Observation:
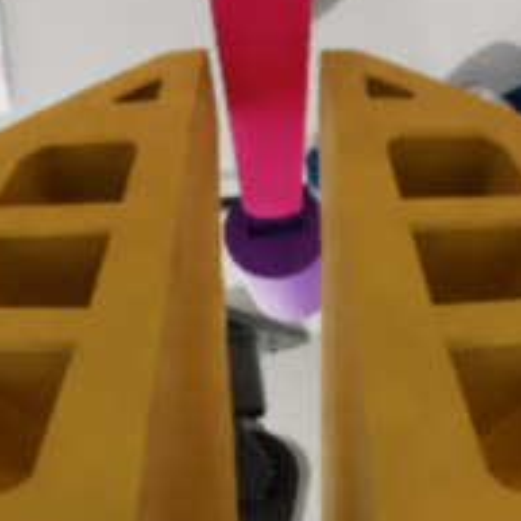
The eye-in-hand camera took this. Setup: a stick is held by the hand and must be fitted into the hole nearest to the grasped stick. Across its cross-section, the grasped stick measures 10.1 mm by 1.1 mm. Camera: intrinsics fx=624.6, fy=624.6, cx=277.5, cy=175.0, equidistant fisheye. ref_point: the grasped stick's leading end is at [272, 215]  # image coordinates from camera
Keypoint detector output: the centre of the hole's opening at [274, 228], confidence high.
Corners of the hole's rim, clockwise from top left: [244, 227], [303, 216], [305, 229], [246, 240]
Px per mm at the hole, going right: 5.1
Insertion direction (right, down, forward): [0.11, 0.44, 0.89]
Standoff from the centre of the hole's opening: 10.9 mm
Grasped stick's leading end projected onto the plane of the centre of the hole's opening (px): [279, 236]
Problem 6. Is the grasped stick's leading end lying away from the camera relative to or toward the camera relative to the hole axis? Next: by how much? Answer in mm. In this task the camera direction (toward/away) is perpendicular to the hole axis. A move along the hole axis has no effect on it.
1.9 mm toward
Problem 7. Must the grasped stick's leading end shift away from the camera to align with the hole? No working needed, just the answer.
Yes
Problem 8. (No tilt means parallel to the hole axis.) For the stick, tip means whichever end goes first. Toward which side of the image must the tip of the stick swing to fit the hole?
Right
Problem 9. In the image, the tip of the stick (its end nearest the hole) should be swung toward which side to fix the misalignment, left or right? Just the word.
right
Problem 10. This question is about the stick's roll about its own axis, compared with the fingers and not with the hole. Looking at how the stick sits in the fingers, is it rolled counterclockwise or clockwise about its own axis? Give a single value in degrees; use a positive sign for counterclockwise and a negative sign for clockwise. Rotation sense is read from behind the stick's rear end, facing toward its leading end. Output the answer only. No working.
1
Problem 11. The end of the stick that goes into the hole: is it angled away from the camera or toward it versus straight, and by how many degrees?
Away from the camera, 2°
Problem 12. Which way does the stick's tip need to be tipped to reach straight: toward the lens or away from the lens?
Toward the lens, by 2°.
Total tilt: 5 deg
